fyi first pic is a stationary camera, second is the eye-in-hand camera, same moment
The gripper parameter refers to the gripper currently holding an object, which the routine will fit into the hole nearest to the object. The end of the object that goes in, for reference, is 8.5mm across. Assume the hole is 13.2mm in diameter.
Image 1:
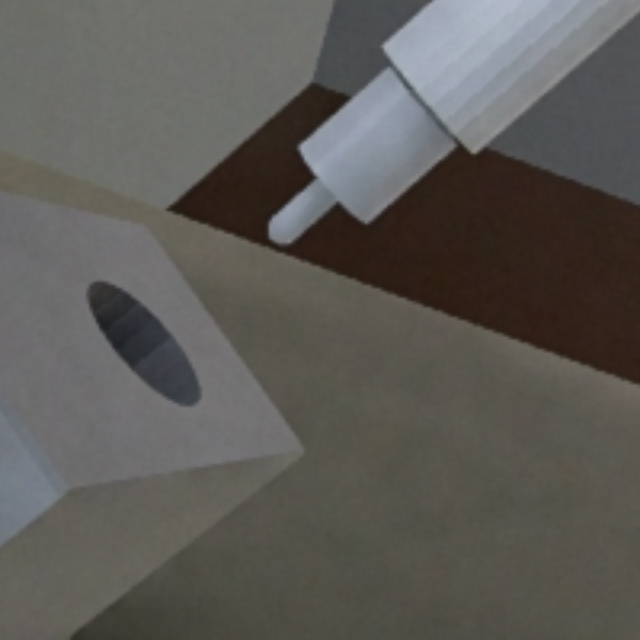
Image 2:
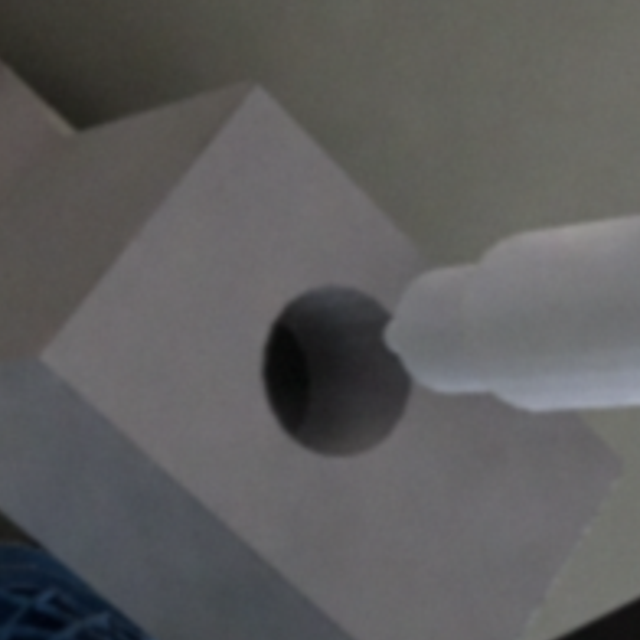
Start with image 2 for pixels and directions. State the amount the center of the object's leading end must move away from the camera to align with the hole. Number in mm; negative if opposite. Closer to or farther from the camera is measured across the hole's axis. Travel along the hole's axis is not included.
+3.6

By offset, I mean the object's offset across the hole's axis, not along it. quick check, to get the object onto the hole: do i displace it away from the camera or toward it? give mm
away from the camera, 3.6 mm

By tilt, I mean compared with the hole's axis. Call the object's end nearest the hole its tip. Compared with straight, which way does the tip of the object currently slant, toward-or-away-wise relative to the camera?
Away from the camera

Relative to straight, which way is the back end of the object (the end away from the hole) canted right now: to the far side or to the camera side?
Camera side
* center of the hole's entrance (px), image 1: (145, 343)
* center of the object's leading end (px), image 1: (272, 239)
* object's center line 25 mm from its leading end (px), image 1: (492, 45)
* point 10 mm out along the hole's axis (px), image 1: (234, 271)
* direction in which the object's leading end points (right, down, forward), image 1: [-0.76, 0.63, 0.14]
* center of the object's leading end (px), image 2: (392, 336)
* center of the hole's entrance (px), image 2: (338, 371)
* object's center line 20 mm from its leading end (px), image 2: (554, 319)
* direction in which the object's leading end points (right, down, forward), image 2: [-0.67, 0.05, 0.75]
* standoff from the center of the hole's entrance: 13.2 mm
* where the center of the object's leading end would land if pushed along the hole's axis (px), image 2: (294, 350)
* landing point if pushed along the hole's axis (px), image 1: (157, 332)

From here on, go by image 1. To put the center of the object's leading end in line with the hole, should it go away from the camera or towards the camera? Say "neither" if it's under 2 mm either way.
towards

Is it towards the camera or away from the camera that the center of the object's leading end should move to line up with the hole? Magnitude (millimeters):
towards, 4.1 mm
